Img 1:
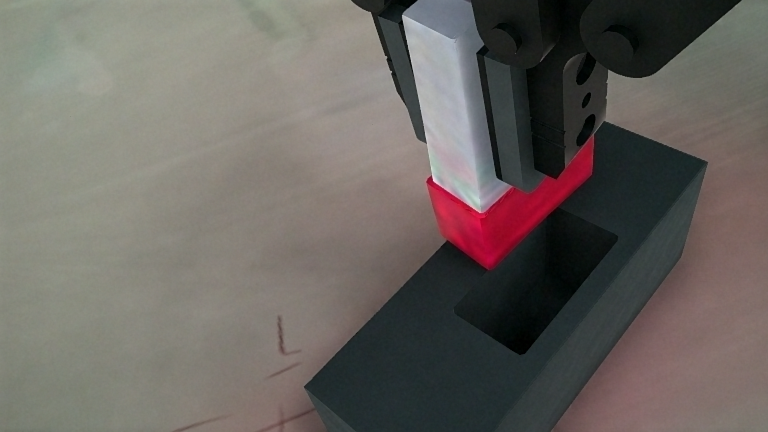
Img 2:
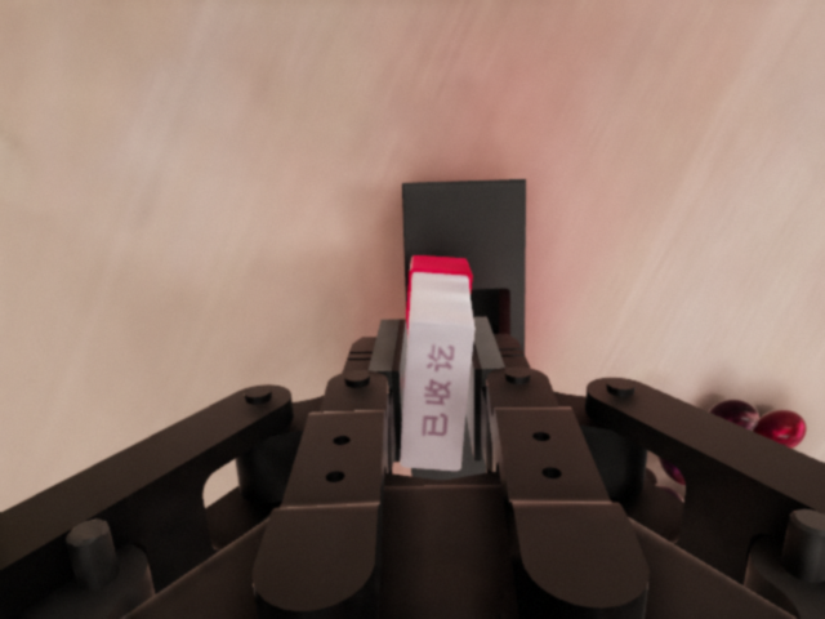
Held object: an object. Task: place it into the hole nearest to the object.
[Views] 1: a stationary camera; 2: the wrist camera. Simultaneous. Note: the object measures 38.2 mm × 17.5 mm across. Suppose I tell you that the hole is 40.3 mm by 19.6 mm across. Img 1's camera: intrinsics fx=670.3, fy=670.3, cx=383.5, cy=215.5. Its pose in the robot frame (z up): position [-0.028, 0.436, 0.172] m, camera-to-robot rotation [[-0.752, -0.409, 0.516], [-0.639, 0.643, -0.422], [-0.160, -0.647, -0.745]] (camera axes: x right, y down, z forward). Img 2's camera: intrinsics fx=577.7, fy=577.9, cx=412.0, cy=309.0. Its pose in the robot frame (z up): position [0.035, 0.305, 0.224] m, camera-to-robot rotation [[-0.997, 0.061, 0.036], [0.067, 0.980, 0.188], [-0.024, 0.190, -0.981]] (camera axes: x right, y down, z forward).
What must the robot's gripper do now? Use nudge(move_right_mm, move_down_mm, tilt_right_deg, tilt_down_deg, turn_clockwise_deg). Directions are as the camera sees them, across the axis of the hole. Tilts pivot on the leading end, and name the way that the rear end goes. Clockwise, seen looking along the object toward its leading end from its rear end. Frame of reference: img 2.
nudge(15.0, 12.2, 0, -5, -6)
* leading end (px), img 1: x=516, y=203
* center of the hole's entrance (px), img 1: x=537, y=273
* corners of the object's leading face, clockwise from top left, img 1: x=438, y=233, x=539, y=142, x=594, y=173, x=490, y=272
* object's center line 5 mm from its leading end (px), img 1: x=515, y=190
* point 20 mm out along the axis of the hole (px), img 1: x=538, y=218
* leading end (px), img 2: x=434, y=315
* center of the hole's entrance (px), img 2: x=479, y=349
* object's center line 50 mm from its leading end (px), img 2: x=436, y=374
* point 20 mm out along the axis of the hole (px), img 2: x=486, y=367
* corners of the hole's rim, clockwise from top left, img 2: x=448, y=289, x=510, y=288, x=509, y=407, x=450, y=408
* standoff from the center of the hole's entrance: 3 mm
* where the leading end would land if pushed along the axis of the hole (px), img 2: x=434, y=313
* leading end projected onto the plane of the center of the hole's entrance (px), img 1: x=516, y=212
